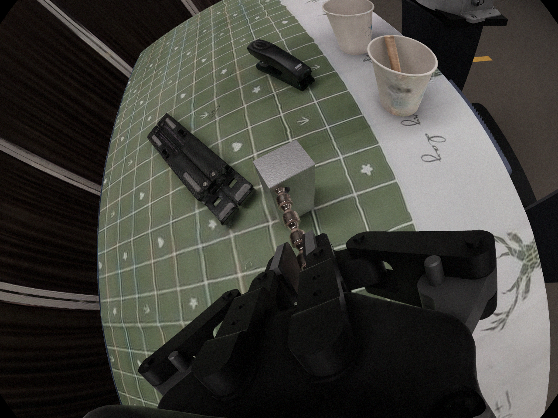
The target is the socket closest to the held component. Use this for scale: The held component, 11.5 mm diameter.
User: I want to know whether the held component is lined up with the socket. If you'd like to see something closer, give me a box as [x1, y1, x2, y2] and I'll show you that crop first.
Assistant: [220, 170, 320, 270]
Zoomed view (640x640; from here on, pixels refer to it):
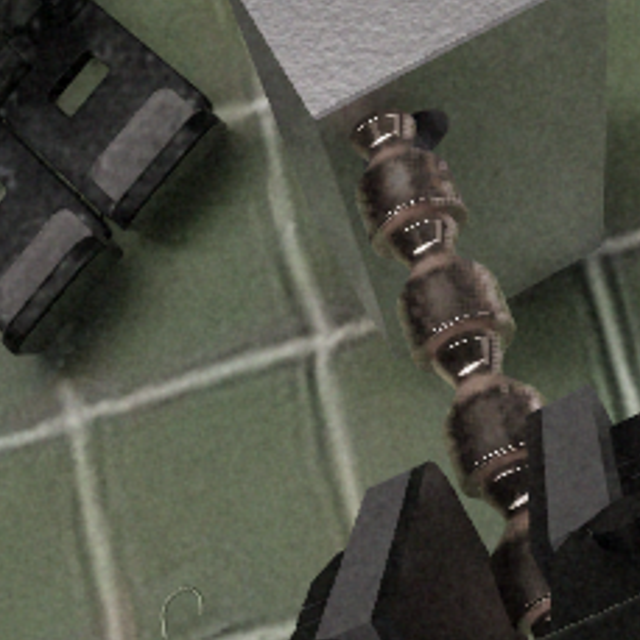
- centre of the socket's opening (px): (405,142)
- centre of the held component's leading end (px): (381,128)
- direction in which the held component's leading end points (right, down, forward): [-0.29, -0.79, 0.54]
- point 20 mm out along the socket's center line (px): (486,268)
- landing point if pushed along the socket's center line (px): (375,120)

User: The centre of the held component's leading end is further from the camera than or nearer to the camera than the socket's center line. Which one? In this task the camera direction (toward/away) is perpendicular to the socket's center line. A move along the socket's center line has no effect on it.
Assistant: nearer

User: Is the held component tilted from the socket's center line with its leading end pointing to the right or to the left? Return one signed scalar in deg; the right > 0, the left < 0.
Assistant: 9

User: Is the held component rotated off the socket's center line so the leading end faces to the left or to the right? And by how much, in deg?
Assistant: right, 9°

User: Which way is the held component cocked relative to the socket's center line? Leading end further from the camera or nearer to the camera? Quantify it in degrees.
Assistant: further, 10°

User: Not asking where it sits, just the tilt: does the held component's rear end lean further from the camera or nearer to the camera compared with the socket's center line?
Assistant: nearer
